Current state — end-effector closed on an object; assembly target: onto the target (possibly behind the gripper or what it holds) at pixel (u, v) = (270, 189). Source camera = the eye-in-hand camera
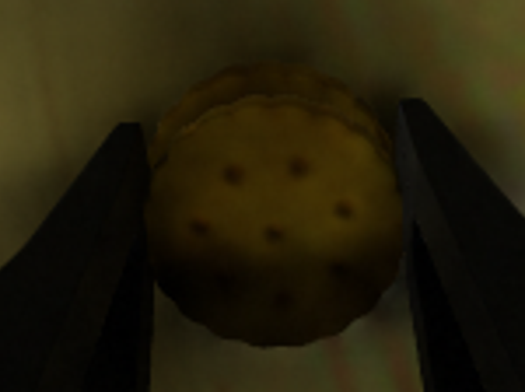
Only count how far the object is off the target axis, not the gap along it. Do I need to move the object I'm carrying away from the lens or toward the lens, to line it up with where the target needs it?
I need to move it toward the lens.

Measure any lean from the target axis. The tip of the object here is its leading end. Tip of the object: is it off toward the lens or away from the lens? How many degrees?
Away from the lens, 4°

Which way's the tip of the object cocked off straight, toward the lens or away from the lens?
Away

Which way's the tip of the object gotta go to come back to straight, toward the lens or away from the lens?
Toward
